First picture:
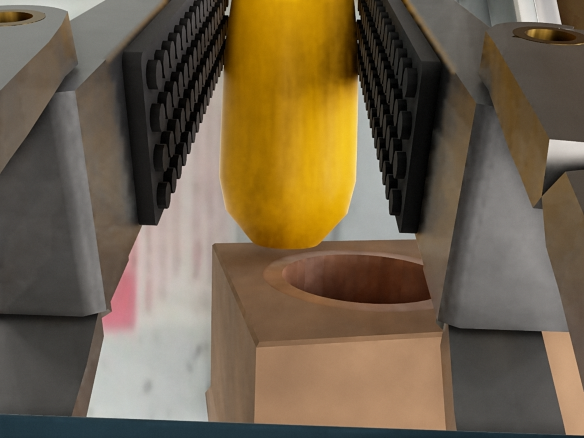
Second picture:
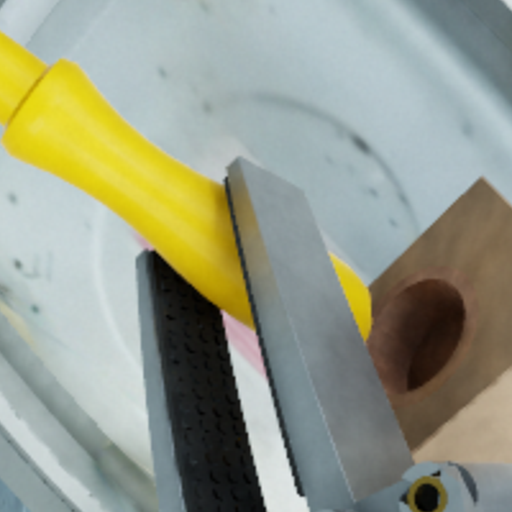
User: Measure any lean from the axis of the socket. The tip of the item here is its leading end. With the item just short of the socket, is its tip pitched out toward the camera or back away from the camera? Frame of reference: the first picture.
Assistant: Out toward the camera
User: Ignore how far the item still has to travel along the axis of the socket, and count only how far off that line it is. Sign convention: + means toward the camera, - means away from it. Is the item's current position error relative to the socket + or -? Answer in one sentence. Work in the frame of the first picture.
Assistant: The error is -.
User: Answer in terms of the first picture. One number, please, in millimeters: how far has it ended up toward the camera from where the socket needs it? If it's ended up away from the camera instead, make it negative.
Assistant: -8 mm
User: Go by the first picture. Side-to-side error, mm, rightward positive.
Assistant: -17 mm
